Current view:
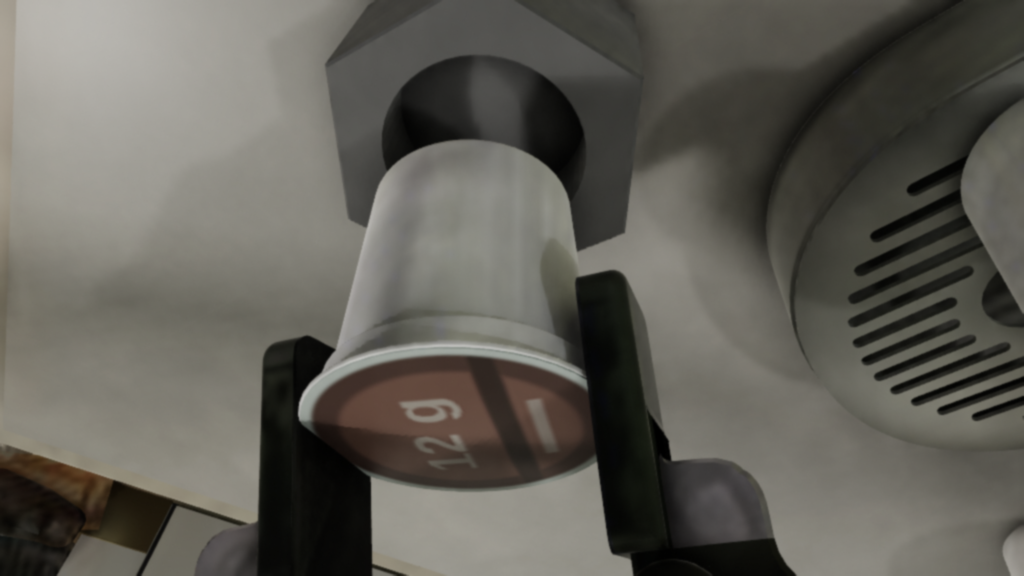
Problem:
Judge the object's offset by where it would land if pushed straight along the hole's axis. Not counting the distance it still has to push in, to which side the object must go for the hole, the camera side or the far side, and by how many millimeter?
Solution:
To the camera side, 5.8 mm.
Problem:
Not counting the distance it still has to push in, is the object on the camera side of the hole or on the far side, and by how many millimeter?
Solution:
On the far side, 5.8 mm.
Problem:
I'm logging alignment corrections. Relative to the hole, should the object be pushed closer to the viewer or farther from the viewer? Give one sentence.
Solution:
It should be pushed closer to the viewer.
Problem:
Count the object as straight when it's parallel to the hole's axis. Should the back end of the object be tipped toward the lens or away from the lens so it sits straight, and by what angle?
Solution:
Toward the lens, 14°
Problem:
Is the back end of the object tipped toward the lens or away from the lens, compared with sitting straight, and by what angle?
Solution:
Away from the lens, 14°
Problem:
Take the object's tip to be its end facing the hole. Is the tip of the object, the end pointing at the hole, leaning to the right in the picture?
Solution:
No
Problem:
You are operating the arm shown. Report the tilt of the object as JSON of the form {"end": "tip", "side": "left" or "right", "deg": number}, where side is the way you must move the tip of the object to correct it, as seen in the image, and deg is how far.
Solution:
{"end": "tip", "side": "right", "deg": 7}
